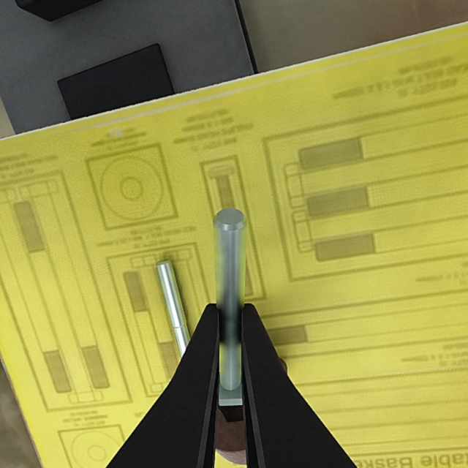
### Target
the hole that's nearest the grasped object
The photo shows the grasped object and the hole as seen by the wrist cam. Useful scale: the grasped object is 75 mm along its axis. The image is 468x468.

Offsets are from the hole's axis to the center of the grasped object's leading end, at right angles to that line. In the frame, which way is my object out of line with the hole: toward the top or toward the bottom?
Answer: bottom
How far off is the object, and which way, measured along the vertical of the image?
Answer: 3 mm toward the bottom
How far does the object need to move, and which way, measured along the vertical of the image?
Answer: 3 mm toward the top
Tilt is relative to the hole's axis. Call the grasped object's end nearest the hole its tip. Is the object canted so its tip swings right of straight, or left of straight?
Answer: Left
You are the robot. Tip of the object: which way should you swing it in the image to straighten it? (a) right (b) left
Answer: a
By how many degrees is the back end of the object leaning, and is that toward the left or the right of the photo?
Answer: 14°, toward the right.
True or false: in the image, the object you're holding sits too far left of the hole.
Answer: False
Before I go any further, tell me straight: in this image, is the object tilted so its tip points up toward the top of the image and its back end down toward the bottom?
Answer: No
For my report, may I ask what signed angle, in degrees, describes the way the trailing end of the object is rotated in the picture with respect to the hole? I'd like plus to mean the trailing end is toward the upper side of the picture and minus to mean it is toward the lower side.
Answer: +8°
